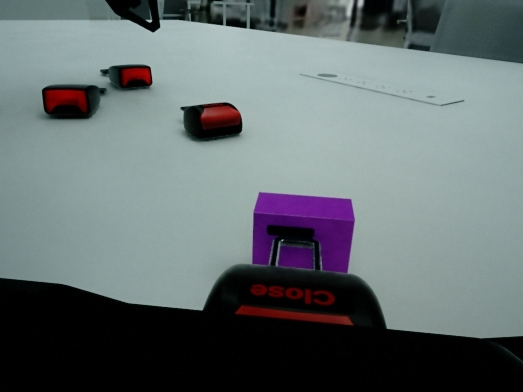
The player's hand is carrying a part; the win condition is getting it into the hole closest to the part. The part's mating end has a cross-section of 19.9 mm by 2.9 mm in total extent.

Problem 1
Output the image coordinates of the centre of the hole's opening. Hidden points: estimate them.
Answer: [290, 231]

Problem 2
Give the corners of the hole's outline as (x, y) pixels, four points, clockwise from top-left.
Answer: [266, 224], [314, 228], [313, 238], [266, 234]

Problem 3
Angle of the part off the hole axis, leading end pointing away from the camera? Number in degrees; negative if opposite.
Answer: 4

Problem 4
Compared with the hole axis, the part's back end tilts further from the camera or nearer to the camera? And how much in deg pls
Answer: Nearer, 4°

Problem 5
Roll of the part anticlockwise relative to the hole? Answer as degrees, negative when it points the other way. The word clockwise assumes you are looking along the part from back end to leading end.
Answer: -1

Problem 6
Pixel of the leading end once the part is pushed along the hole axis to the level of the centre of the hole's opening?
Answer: [298, 219]

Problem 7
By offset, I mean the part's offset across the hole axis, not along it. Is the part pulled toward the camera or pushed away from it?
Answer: pulled

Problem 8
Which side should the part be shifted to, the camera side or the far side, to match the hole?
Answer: The far side, 6.8 mm.

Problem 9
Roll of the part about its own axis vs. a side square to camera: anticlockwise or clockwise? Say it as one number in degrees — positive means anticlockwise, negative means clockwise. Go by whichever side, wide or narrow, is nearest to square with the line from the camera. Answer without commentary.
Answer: -1

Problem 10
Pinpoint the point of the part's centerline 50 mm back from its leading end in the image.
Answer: [292, 309]

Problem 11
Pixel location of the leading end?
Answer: [296, 239]

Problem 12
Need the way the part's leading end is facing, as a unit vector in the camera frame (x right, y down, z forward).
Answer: [0.10, -0.35, 0.93]

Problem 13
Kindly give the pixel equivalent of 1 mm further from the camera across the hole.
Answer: 1.9

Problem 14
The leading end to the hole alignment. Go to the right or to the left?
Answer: Left

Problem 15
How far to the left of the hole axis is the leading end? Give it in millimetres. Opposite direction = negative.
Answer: -3.1
